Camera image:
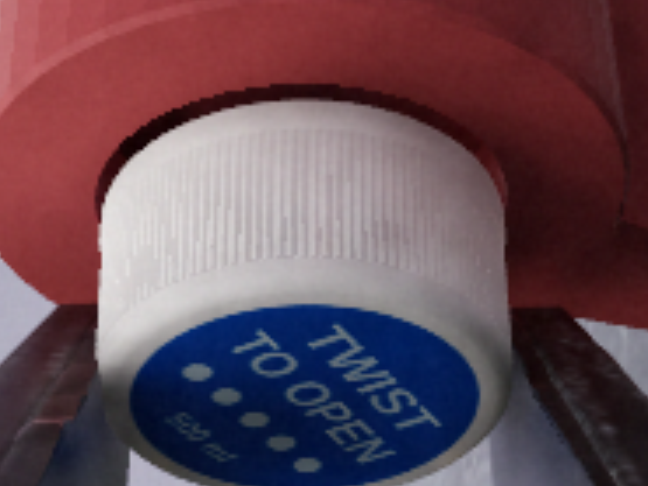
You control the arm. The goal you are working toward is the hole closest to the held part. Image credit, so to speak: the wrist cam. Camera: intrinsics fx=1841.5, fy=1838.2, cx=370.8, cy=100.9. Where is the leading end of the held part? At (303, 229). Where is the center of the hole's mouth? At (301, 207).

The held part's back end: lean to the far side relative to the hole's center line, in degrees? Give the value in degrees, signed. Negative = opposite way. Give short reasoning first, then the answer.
If it were straight, the held part would be seen about 57° from end-on
It's seen about 53° from end-on
Its back end leans 57 - 53 = 4° to the near side, so its leading end points to the far side
=> -4

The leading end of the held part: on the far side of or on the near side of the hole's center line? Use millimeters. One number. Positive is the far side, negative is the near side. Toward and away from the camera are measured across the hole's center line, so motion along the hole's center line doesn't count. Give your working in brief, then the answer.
Leading end at (303, 229), hole at (301, 207)
Gap along the axis ≈ 2.0 mm
Pushed straight in, it lands at (303, 207)
Its miss has a component of 0.9 px to the near side
Scale that way ≈ 7.11 px/mm
Offset = 0.9 / 7.11 = 0.1 mm
=> -0.1

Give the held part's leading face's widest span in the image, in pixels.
401 px

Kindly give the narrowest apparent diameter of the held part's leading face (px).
241 px

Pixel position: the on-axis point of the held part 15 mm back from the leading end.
(305, 397)

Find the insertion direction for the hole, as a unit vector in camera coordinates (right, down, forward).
[-0.03, -0.80, 0.60]

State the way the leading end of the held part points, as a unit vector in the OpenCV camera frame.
[-0.03, -0.76, 0.65]

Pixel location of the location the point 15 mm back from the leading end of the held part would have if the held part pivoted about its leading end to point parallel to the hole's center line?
(305, 404)

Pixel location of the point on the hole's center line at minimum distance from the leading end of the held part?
(302, 230)
